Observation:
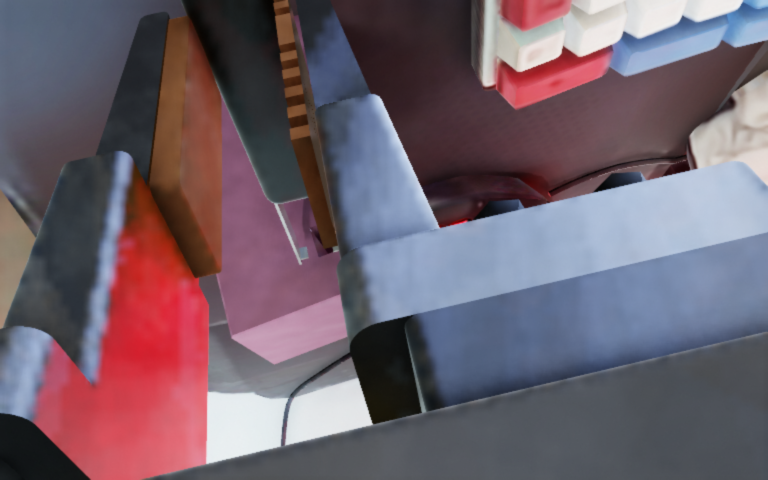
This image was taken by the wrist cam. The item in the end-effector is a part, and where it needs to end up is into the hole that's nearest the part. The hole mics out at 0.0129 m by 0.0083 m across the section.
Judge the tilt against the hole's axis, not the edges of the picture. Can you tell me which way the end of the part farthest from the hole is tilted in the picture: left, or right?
Right
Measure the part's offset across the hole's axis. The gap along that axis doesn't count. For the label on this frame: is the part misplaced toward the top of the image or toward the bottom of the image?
Bottom
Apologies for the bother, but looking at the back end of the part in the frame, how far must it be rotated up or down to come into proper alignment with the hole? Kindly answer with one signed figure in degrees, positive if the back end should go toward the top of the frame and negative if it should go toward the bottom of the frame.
-8.2°
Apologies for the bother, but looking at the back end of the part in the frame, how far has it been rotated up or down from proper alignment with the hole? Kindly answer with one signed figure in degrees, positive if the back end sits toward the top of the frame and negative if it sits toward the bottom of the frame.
+8.2°
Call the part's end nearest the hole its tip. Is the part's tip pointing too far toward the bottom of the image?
Yes
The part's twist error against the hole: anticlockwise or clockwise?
The twist error is clockwise.
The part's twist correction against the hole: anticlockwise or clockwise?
The twist correction is anticlockwise.
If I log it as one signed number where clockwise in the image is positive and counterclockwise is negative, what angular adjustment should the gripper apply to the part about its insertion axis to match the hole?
-5.0°
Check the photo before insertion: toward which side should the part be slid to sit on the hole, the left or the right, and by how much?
The right, 4 mm
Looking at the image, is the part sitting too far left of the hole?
Yes
